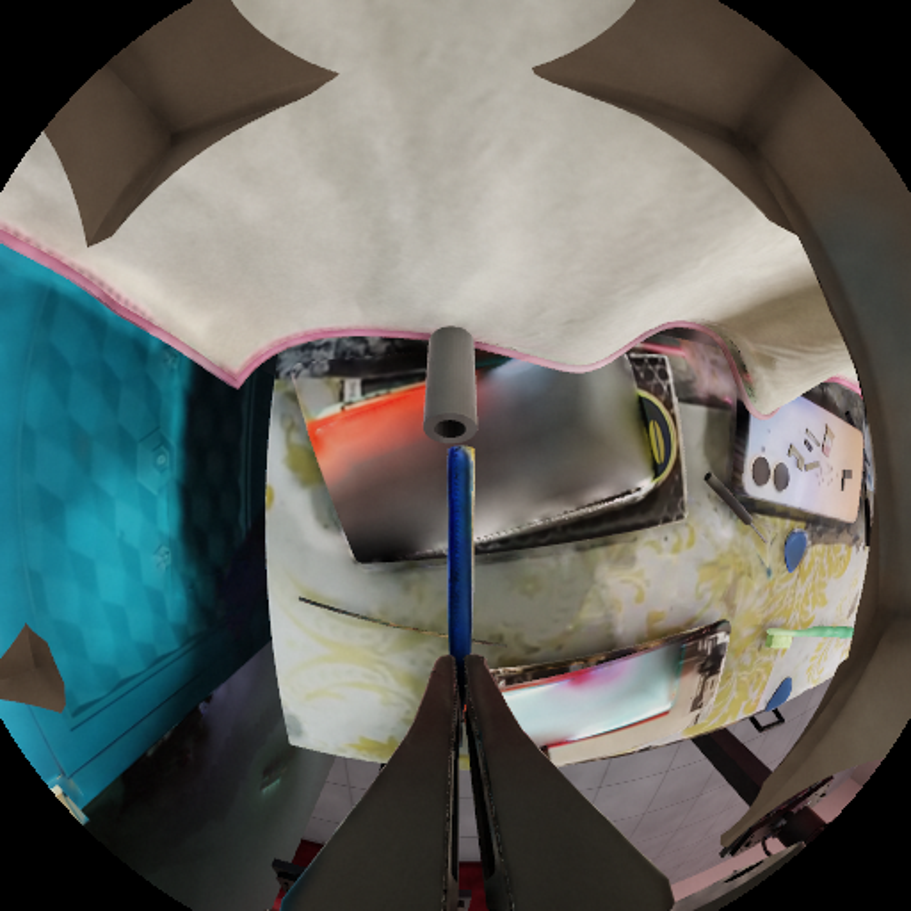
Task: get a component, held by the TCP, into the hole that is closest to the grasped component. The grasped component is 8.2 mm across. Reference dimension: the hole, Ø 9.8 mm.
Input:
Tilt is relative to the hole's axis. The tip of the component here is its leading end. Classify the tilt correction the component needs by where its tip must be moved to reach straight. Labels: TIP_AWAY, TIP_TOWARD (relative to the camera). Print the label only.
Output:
TIP_AWAY
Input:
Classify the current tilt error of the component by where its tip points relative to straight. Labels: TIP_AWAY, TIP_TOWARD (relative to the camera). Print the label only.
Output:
TIP_TOWARD
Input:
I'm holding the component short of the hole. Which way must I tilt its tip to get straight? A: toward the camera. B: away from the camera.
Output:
B
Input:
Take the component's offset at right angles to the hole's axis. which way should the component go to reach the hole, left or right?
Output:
left
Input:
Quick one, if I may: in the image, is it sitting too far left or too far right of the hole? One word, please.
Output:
right
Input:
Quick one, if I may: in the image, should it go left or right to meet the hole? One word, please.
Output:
left
